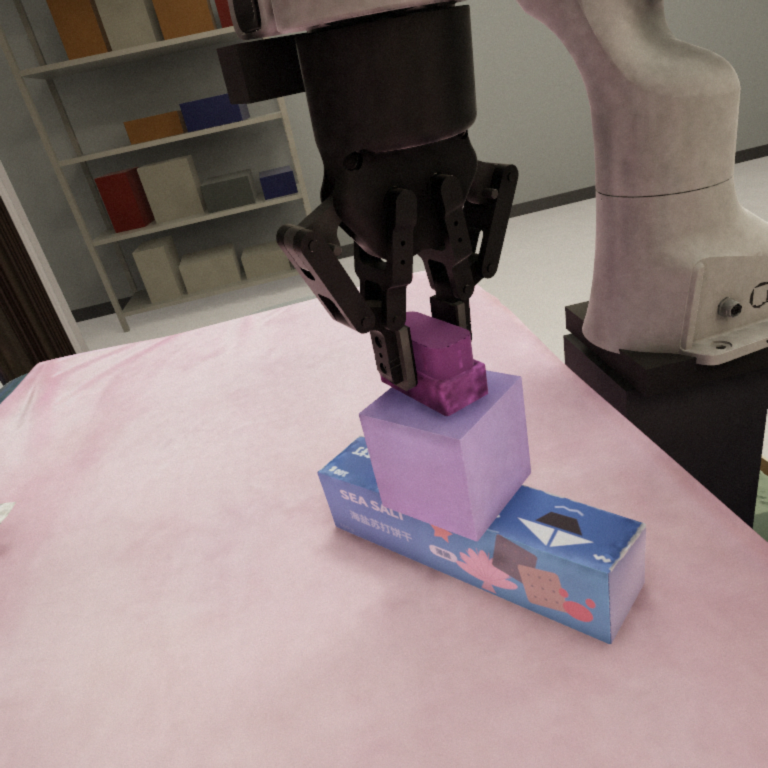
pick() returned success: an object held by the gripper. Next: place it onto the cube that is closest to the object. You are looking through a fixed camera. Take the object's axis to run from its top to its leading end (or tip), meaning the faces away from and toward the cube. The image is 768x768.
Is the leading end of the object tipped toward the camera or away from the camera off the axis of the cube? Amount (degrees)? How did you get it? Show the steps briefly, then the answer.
If it were straight, the object would be seen about 62° from end-on
It's seen about 60° from end-on
Its top leans 62 - 60 = 2° toward the camera, so its leading end points away from the camera
Final answer: away, 2°
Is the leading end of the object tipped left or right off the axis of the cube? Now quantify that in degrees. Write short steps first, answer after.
Leading end at x=432, y=386
30 mm back along its center line: x=424, y=340
If it were straight, that would be at x=423, y=340
The difference has a component of 0.8 px right
At about 1.81 px/mm, that's 0.8 / 1.81 = 0.4 mm
Its top leans asin(0.4 / 30) = 1° that way, so its leading end points left
Final answer: left, 1°
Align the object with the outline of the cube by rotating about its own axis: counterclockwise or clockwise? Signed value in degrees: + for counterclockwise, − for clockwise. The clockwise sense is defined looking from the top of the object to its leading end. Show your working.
Across its leading end, its midline runs from x=411, y=397 to x=452, y=376
Matched to the cube, that would run from x=416, y=400 to x=446, y=374
So it's rolled about 17° clockwise
Final answer: +17
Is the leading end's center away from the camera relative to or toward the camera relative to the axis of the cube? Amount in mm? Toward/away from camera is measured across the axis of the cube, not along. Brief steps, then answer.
Leading end at x=432, y=386, cube at x=440, y=394
Gap along the axis ≈ 2.8 mm
Pushed straight on, it lands at x=433, y=391
Its miss has a component of 4.3 px away from the camera
Scale that way ≈ 0.84 px/mm
Offset = 4.3 / 0.84 = 5.1 mm
Final answer: away, 5.1 mm
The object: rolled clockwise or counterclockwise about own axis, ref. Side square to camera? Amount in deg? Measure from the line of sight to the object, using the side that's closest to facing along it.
counterclockwise, 35°
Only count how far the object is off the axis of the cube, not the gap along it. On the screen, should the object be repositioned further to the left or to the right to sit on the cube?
It should be repositioned further to the right.
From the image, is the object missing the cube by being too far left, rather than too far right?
Yes
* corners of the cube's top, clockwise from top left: x=356, y=413, x=425, y=359, x=524, y=375, x=460, y=439
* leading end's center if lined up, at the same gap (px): x=439, y=389
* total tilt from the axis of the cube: 2°
